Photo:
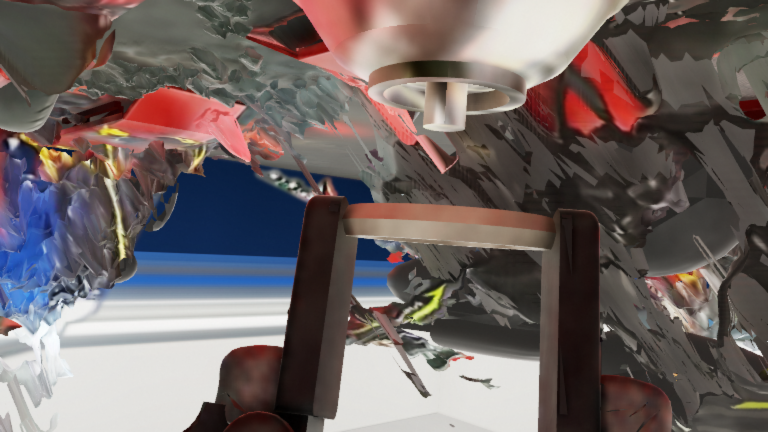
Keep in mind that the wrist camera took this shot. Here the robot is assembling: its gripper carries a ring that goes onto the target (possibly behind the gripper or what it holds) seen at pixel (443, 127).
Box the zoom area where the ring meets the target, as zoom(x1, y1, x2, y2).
zoom(220, 20, 550, 350)
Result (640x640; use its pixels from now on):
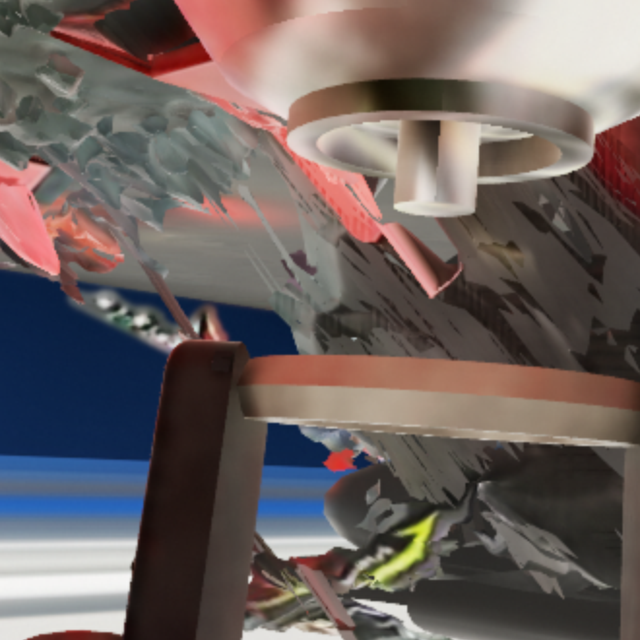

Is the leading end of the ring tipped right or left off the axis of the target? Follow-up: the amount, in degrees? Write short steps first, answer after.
Leading end at [444, 375]
10 mm back along its center line: [437, 478]
If it were straight, that would be at [437, 478]
The difference has a component of 0.4 px left
At about 10.37 px/mm, that's 0.4 / 10.37 = 0.0 mm
Its tail end leans asin(0.0 / 10) = 0° that way
Answer: 0 deg

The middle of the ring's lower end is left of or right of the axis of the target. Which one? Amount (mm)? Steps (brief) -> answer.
Leading end at [444, 375], target at [434, 208]
Gap along the axis ≈ 16.4 mm
Pushed straight on, it lands at [454, 208]
Its miss has a component of 20.5 px right
Scale that way ≈ 10.23 px/mm
Offset = 20.5 / 10.23 = 2.0 mm
Answer: Right, 2.0 mm

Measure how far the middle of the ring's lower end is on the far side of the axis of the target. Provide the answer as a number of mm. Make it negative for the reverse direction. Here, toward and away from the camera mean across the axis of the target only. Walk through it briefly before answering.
Leading end at [444, 375], target at [434, 208]
Gap along the axis ≈ 16.4 mm
Pushed straight on, it lands at [454, 208]
Its miss has a component of 0.9 px toward the camera
Scale that way ≈ 1.9 px/mm
Offset = 0.9 / 1.9 = 0.5 mm
Answer: -0.5

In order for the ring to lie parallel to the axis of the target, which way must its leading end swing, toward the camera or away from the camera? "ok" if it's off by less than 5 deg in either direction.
ok

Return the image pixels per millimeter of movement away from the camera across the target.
1.9

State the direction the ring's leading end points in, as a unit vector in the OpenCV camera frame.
[0.07, -1.00, 0.06]

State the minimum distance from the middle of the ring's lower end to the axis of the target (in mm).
2.1 mm
